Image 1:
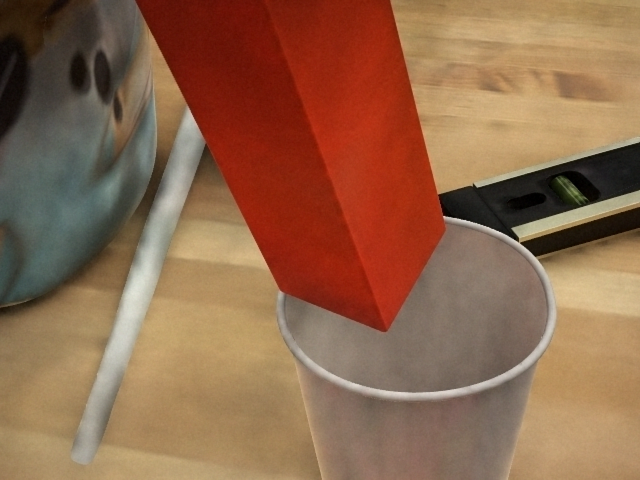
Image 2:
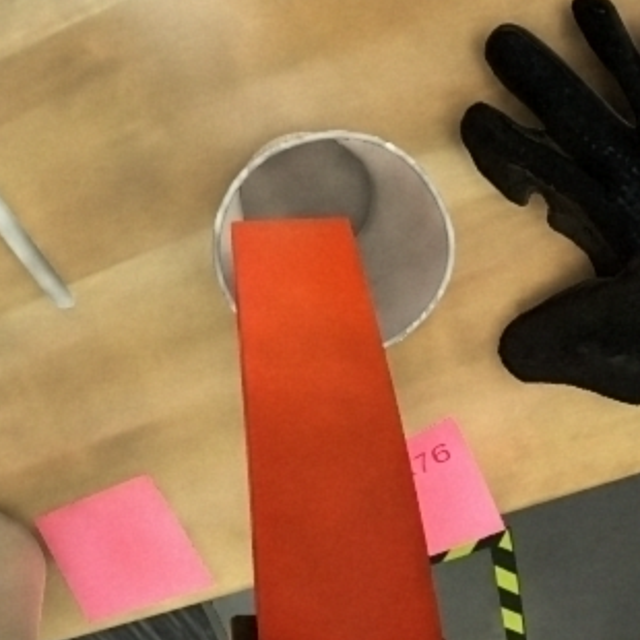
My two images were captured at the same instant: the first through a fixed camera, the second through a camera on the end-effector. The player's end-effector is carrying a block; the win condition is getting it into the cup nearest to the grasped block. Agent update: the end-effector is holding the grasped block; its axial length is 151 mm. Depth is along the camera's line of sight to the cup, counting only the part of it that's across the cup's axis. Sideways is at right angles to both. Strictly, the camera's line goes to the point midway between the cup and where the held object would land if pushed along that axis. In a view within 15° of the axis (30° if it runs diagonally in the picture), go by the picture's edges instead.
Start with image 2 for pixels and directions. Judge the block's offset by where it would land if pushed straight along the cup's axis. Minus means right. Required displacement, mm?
-16 mm

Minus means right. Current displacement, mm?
16 mm

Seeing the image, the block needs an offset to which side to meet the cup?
The right

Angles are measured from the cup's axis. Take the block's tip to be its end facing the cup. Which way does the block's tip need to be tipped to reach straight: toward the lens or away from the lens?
Away from the lens, by 19°.

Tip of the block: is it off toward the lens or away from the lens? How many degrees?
Toward the lens, 19°

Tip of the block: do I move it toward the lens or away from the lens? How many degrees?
Away from the lens, 19°
